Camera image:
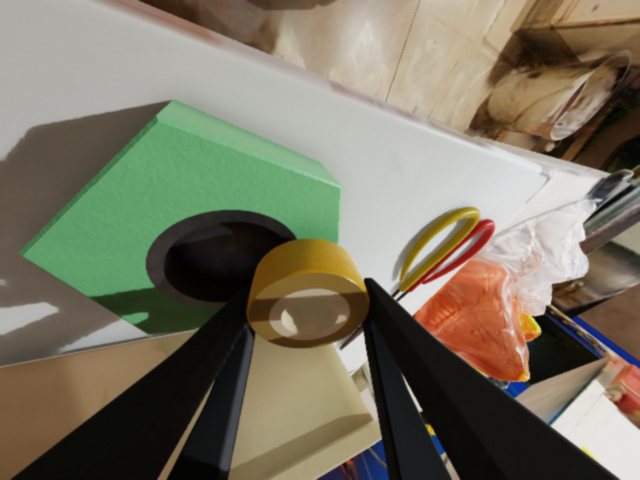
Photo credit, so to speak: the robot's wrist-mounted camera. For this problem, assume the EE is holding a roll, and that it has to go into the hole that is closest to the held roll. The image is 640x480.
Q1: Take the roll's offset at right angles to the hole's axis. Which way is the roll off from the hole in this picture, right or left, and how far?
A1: Right, 26.8 mm
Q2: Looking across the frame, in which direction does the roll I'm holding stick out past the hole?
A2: To the right.
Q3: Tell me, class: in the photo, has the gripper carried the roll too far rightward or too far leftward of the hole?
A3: It has carried it too far rightward.
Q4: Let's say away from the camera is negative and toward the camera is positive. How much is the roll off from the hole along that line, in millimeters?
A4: -7.9 mm
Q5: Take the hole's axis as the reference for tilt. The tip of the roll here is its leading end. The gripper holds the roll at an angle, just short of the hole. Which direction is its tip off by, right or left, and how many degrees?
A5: Right, 14 degrees
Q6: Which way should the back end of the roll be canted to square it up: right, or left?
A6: It should be canted right.
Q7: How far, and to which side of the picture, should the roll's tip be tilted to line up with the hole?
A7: 14° to the left
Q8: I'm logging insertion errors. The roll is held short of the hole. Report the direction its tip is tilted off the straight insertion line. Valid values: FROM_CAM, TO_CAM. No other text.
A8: FROM_CAM
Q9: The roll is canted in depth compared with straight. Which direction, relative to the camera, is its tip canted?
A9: Away from the camera
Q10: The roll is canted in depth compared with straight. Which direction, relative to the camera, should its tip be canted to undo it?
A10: Toward the camera
